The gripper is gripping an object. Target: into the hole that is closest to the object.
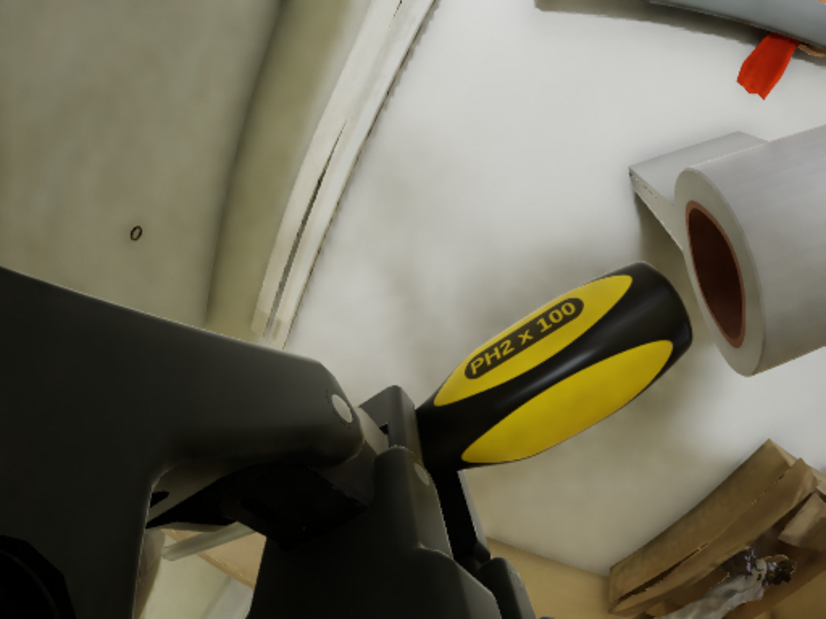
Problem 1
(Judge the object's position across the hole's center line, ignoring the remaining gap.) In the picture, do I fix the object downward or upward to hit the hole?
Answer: Fix it upward in the picture.

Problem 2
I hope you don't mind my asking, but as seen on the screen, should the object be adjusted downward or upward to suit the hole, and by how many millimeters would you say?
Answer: Upward, 2 mm

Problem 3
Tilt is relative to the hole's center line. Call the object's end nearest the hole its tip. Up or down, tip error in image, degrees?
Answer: Up 15°

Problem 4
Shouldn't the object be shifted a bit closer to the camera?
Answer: No

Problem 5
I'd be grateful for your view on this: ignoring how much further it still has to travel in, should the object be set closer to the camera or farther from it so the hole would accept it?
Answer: farther

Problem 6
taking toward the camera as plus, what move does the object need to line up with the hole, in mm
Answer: -6 mm

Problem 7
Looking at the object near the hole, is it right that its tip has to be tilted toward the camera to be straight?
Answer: Yes
